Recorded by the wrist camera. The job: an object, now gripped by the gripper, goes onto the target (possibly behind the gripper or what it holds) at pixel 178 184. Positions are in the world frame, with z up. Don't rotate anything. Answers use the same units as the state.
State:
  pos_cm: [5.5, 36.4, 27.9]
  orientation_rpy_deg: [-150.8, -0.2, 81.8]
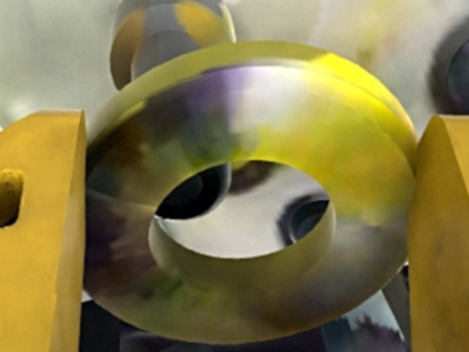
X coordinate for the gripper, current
5.5

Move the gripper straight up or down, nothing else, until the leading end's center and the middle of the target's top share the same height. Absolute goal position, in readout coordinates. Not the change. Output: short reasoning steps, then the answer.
Now at [5.5, 36.4, 27.9]
Move by [0.0, 0.0, -0.4]
x: 5.5 + 0.0 = 5.5
y: 36.4 + 0.0 = 36.4
z: 27.9 - 0.4 = 27.5
Answer: [5.5, 36.4, 27.5]
